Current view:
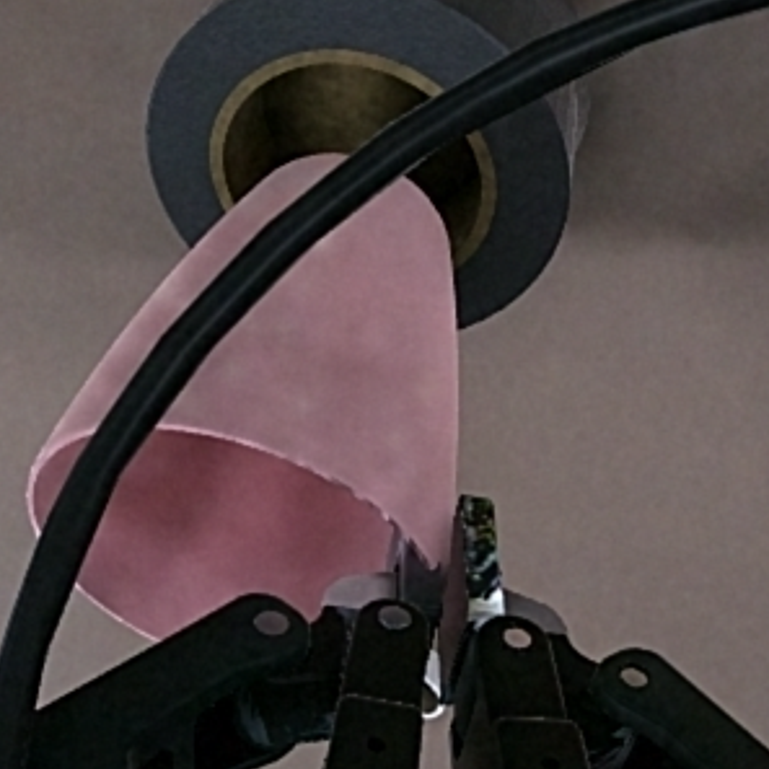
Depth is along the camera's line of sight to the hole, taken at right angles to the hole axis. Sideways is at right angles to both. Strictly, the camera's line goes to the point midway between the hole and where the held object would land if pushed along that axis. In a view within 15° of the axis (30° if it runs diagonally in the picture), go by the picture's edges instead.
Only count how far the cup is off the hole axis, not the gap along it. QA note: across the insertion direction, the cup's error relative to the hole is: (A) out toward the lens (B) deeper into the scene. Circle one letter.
B
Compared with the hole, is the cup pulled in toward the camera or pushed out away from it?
Pushed out
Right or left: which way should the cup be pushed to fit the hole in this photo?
It should be pushed to the left.
